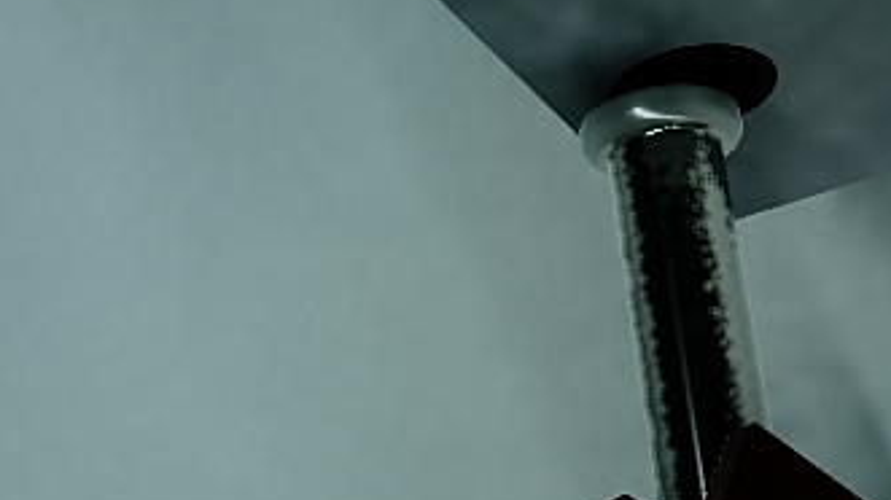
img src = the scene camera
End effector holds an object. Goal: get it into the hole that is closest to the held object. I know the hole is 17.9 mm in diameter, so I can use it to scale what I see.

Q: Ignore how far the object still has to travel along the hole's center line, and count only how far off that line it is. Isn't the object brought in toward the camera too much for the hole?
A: Yes
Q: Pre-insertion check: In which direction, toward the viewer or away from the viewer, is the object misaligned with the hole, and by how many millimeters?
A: Toward the viewer, 1.0 mm
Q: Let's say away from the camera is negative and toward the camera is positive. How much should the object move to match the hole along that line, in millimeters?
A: -1.0 mm
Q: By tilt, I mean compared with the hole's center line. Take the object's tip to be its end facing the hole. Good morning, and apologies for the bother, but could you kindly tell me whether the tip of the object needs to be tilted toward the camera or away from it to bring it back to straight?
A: Away
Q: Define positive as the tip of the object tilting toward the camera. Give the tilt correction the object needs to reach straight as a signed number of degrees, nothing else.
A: -3
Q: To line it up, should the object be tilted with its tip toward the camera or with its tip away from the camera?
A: Tilt it 3° with its tip away from the camera.
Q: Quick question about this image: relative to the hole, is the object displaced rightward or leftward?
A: It's displaced leftward.
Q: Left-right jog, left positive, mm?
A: -4.0 mm
